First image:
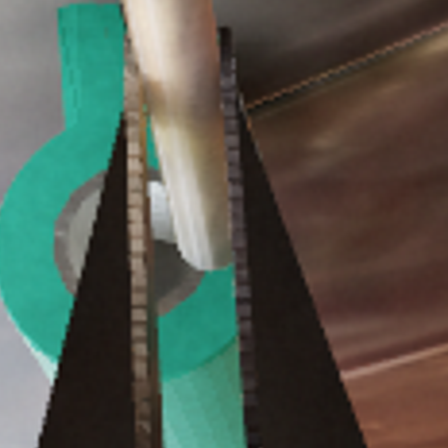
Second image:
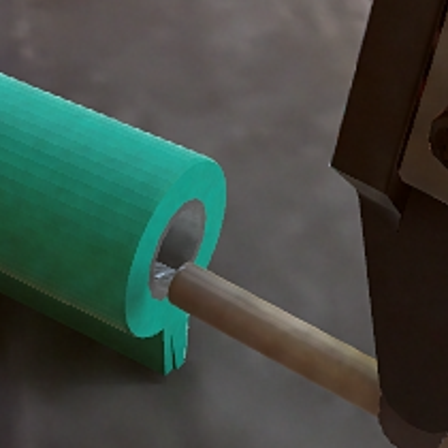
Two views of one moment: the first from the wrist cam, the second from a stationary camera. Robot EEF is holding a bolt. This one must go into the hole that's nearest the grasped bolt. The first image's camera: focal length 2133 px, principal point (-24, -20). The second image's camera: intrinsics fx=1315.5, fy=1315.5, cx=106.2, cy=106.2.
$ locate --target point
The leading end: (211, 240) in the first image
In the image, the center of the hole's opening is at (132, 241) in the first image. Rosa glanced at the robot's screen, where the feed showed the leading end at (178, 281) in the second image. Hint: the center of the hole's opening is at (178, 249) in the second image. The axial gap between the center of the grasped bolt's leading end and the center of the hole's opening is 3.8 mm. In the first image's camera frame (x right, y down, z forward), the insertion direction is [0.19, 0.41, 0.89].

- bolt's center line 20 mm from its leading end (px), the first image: (190, 127)
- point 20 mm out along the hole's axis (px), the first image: (94, 149)
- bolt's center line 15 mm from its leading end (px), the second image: (302, 348)
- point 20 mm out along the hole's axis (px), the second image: (342, 323)
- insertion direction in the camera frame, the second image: [-0.82, -0.33, 0.46]
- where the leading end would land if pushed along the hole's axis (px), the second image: (148, 267)
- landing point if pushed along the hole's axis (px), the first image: (216, 256)
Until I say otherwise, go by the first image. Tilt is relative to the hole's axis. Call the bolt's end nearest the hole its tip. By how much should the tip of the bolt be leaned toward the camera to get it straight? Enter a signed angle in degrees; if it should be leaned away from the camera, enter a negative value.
-2.8°
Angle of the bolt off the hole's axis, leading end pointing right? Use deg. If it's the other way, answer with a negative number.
-2.4
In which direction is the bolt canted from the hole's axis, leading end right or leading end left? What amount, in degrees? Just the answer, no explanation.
2.4 degrees left
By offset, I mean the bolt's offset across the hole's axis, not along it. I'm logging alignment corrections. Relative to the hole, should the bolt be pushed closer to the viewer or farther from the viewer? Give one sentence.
It should be pushed farther from the viewer.
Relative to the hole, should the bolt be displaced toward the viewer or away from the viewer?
Away from the viewer
